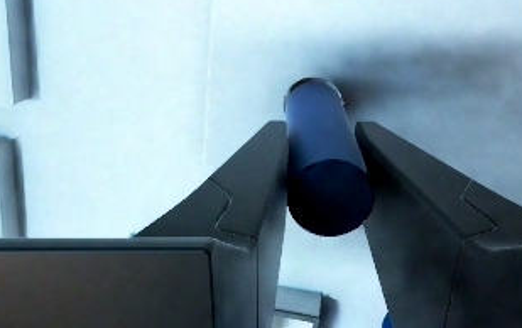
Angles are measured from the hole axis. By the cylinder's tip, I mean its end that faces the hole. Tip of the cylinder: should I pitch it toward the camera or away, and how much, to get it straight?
Toward, 1.7°

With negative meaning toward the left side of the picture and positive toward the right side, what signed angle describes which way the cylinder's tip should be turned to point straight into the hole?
+8.0°
